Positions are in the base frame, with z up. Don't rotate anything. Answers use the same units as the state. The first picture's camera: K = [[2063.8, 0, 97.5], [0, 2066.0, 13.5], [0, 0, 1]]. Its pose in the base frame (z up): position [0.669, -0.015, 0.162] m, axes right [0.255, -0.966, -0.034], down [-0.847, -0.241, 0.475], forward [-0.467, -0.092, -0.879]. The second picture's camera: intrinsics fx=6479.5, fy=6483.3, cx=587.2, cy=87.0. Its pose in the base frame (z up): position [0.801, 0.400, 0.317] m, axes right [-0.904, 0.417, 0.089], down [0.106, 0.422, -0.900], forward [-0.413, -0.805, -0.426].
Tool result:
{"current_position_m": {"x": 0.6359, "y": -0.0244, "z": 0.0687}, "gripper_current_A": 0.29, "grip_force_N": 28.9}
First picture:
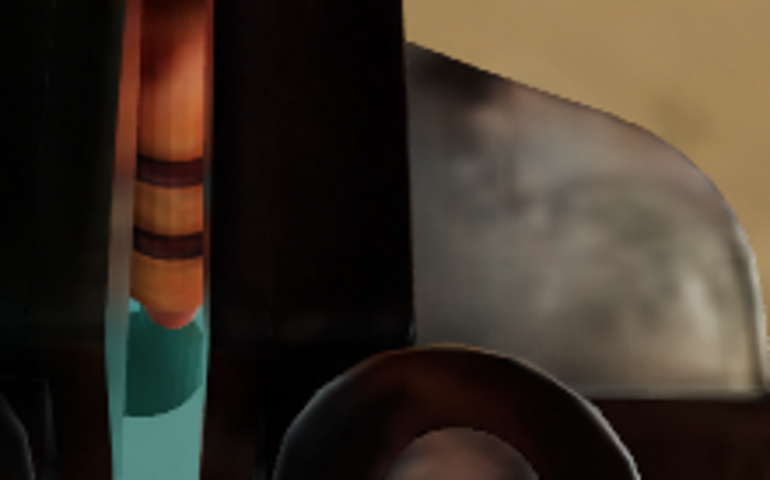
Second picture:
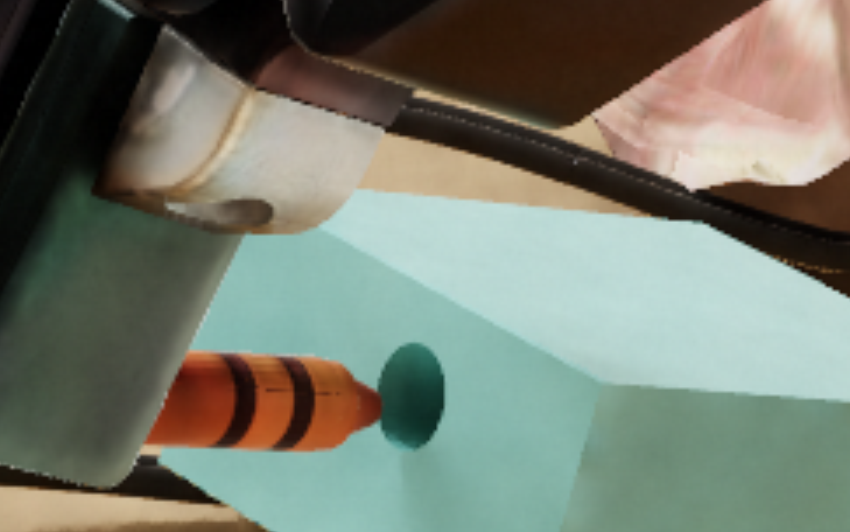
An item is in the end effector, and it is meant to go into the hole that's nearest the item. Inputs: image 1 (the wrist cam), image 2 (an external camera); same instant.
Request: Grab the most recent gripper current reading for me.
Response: 0.29 A

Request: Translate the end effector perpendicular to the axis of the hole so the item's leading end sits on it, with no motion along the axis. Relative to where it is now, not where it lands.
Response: {"x": -0.0010, "y": 0.0018, "z": 0.0019}
